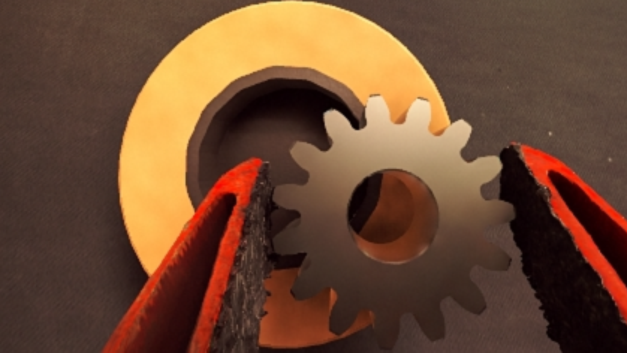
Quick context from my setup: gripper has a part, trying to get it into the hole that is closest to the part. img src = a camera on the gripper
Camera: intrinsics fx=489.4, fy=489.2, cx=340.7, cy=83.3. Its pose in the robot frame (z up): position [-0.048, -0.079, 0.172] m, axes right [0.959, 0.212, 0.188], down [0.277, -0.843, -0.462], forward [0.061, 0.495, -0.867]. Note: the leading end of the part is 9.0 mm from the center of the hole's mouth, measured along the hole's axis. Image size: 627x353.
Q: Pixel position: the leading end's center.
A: (380, 207)
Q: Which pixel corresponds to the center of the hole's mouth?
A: (283, 163)
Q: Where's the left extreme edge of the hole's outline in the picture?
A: (197, 164)
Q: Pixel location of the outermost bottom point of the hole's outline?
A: (281, 255)
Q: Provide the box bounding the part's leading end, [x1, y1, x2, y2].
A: [284, 113, 476, 310]
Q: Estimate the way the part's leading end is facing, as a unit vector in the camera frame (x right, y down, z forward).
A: [-0.01, 0.20, 0.98]
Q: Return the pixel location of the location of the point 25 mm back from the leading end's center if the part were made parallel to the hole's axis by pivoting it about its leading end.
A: (379, 218)
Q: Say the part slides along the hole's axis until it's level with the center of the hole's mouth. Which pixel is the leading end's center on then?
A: (380, 204)
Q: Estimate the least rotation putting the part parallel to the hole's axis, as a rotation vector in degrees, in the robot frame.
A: [3, -4, -1]
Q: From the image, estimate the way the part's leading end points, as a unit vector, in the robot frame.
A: [0.10, 0.32, -0.94]
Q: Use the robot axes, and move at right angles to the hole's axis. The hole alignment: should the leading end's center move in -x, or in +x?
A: -x
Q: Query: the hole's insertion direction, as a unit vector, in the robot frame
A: [0.18, 0.36, -0.92]
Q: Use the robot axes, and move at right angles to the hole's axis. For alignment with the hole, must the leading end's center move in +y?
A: Yes
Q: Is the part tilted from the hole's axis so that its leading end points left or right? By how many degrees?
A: Left, 5°
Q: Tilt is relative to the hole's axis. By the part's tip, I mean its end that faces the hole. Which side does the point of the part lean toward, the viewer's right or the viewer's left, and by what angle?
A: The viewer's left, 5°
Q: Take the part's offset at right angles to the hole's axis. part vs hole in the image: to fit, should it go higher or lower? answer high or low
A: high
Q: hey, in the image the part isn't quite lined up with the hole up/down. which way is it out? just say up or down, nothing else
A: down
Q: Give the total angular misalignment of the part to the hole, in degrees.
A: 5°
